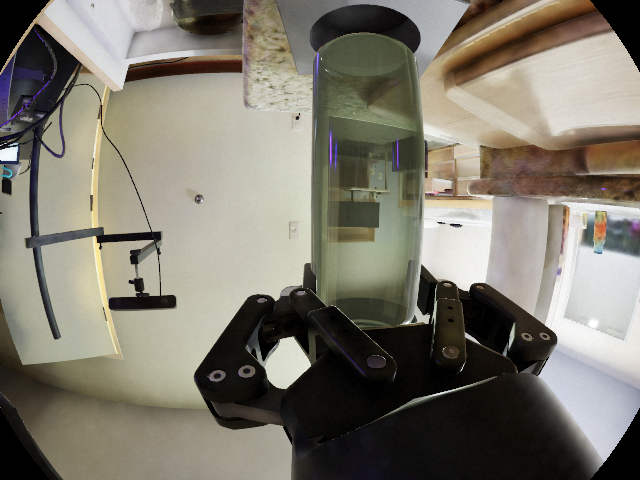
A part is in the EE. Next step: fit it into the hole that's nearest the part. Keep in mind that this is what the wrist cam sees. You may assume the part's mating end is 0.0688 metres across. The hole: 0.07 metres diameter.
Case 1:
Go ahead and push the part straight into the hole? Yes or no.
No. Move the part 1 mm right and 14 mm toward the camera. Then guide it straight in.

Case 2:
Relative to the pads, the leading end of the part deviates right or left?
right

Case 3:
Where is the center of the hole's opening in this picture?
[365, 40]

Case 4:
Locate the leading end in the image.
[364, 57]

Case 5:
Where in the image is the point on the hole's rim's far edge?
[366, 67]

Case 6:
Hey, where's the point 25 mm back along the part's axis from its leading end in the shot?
[366, 88]

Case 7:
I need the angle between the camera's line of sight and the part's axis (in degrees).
56.5

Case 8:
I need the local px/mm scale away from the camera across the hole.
0.9

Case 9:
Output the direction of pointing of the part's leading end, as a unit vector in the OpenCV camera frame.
[0.01, -0.99, -0.15]

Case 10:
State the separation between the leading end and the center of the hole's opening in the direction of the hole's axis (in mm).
5

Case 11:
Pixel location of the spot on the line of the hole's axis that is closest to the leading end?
[365, 46]

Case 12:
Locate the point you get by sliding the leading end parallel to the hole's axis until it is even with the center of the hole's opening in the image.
[364, 52]

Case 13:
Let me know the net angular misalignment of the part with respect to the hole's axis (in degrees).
0.9
